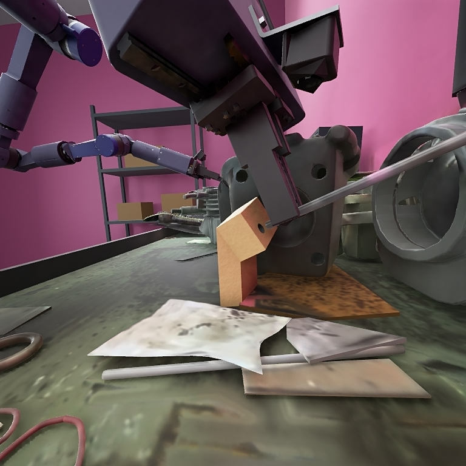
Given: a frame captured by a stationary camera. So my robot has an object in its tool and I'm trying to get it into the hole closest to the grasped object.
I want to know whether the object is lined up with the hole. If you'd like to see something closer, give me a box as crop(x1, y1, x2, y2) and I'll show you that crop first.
crop(210, 160, 310, 260)
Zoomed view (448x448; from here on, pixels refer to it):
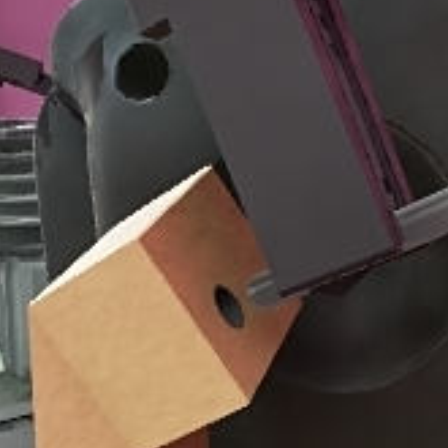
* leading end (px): [255, 295]
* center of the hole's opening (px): [228, 306]
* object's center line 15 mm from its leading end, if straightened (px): [349, 245]
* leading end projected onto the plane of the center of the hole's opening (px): [229, 310]
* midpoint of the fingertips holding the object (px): [354, 265]
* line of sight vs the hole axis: 64°
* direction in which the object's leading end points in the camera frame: [-0.75, 0.35, 0.56]
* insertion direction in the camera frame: [-0.73, 0.42, 0.54]
